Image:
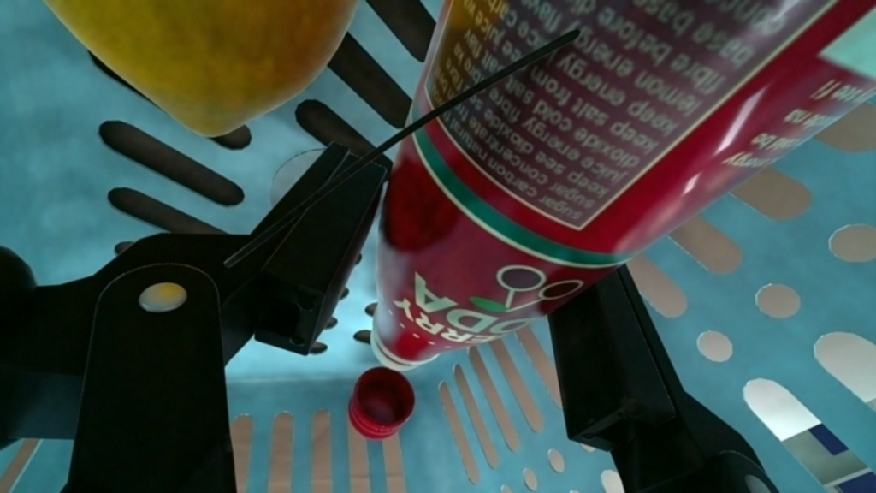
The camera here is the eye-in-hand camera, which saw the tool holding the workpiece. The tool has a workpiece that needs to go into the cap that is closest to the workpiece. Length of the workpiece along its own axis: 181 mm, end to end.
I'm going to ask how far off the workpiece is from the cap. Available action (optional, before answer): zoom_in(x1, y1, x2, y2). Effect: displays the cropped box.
zoom_in(220, 110, 590, 480)
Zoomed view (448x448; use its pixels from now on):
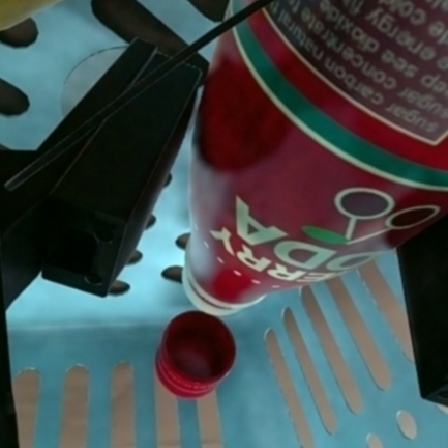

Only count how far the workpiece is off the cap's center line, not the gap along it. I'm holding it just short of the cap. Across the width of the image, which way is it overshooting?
To the left.

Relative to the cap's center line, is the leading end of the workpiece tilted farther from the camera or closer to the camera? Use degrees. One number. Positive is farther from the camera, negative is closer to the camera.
18

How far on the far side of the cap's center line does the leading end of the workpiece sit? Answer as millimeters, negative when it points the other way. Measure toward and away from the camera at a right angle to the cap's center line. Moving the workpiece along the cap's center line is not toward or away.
3

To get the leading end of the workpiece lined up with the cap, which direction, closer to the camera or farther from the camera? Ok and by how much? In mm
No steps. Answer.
3 mm closer
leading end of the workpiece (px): (220, 276)
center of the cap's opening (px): (200, 344)
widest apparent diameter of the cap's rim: 70 px
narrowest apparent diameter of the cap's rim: 63 px
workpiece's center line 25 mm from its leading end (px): (237, 252)
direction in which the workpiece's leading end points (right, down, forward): [-0.32, 0.53, 0.78]
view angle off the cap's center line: 33 degrees
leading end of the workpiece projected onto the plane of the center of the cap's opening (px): (191, 330)
